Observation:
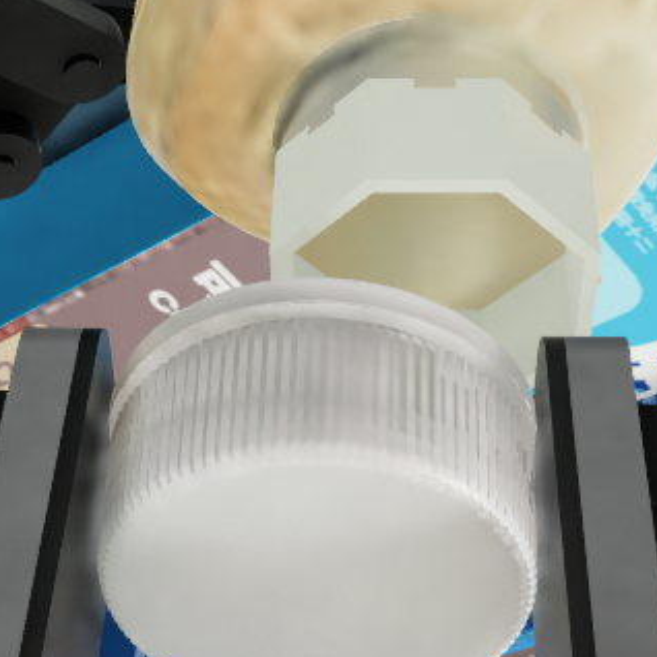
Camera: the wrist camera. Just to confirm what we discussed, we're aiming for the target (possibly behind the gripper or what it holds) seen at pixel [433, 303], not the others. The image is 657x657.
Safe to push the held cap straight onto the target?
No. Move the held cap 9.9 mm right and 1.6 mm toward the camera. Then slide it straight on.
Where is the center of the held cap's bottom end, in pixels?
(320, 430)
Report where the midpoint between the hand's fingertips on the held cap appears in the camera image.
(318, 454)
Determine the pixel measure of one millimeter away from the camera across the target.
8.0
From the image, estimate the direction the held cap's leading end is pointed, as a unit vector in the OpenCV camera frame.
[0.09, -0.71, 0.69]
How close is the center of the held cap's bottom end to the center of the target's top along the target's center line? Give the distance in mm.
14.2 mm
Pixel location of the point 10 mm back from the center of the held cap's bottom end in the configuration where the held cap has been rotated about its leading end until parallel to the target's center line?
(317, 518)
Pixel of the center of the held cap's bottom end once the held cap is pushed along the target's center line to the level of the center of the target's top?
(324, 316)
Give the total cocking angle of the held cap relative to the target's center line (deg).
1
